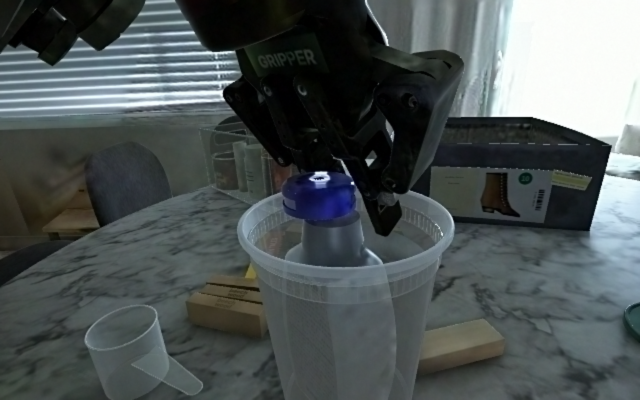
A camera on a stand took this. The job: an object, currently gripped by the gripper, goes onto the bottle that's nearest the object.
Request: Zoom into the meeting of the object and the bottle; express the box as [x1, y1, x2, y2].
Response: [250, 110, 410, 270]
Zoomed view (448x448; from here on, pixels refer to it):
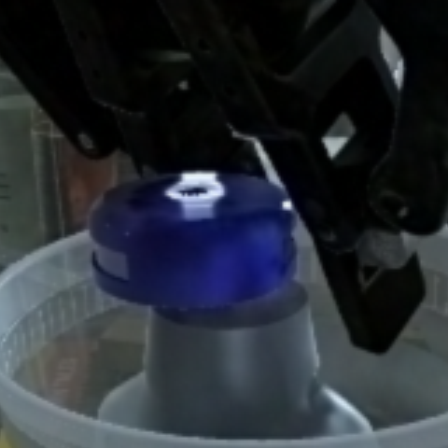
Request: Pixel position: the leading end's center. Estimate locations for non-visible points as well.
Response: (194, 269)
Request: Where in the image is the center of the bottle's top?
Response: (228, 295)
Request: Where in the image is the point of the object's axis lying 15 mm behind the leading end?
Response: (191, 195)
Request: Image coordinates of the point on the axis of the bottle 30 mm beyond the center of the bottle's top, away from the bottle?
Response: (222, 142)
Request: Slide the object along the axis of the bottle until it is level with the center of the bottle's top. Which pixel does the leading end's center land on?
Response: (195, 285)
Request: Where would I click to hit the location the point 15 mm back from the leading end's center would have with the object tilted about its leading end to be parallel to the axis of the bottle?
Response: (190, 196)
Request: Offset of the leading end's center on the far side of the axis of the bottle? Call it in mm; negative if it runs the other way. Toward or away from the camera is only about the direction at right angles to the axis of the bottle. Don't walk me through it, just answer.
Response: 5.8
